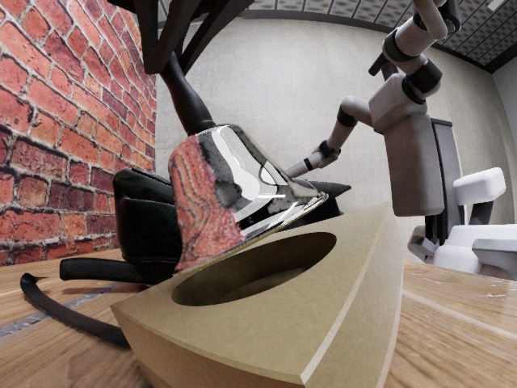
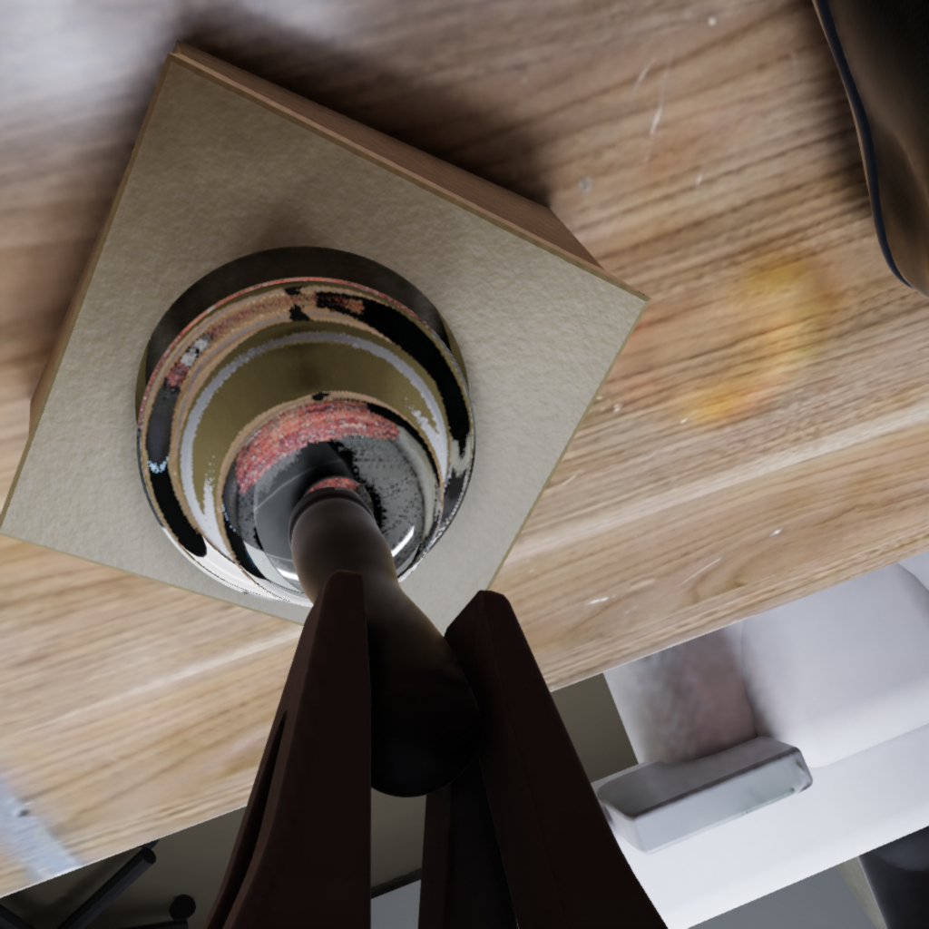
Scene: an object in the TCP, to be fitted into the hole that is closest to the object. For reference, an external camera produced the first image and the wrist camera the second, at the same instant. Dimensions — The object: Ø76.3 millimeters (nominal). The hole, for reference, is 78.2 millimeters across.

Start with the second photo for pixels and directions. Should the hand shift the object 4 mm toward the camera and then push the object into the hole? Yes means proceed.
No. Swing the object's rear end 3 deg left and 8 deg away from the camera, pivoting on its leading end. Then make that move, and push it straight in.
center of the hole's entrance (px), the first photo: [252, 263]
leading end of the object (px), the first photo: [252, 238]
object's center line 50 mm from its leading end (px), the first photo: [204, 143]
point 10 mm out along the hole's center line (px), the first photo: [244, 243]
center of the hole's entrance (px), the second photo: [308, 412]
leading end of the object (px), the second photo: [313, 445]
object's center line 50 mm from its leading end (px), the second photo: [335, 512]
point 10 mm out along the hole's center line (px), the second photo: [310, 427]
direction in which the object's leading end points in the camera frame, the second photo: [-0.23, -0.26, 0.94]
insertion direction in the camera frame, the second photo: [-0.20, -0.40, 0.90]
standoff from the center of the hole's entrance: 11 mm
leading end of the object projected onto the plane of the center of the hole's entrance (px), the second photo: [311, 428]
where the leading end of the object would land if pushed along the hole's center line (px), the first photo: [260, 260]
